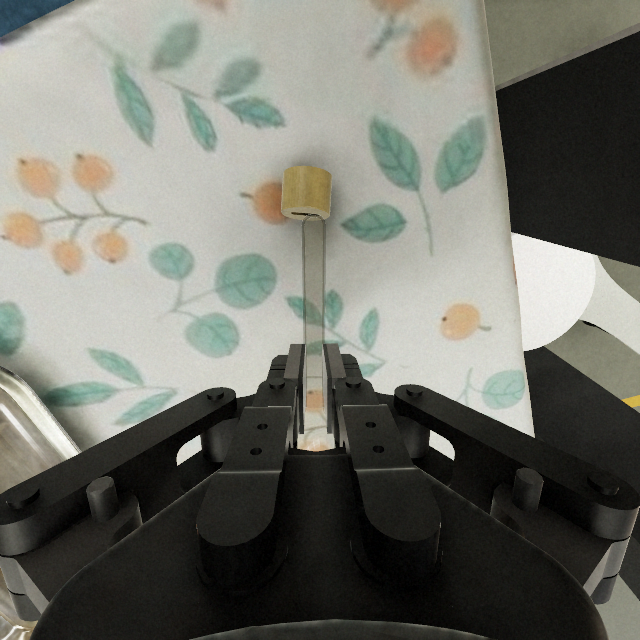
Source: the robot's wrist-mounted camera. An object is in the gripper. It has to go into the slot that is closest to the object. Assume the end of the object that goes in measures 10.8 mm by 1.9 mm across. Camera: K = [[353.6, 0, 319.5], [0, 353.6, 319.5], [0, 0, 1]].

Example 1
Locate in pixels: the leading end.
[313, 213]
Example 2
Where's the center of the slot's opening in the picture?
[305, 214]
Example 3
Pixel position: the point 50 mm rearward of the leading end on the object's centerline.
[314, 325]
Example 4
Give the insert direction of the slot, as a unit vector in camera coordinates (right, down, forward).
[0.06, -1.00, -0.03]
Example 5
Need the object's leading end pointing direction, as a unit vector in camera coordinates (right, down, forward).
[-0.01, -1.00, 0.00]
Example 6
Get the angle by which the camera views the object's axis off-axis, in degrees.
74°
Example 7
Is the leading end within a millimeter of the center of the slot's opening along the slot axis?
yes
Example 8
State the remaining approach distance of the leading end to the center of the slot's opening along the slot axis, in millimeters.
0.7 mm
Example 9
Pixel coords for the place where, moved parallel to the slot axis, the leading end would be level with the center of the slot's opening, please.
[313, 212]
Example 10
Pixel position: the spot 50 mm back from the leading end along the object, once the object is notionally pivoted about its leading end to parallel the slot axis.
[307, 325]
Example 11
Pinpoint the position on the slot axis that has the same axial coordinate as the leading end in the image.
[305, 215]
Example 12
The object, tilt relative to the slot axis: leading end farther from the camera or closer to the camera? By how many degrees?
farther, 1°
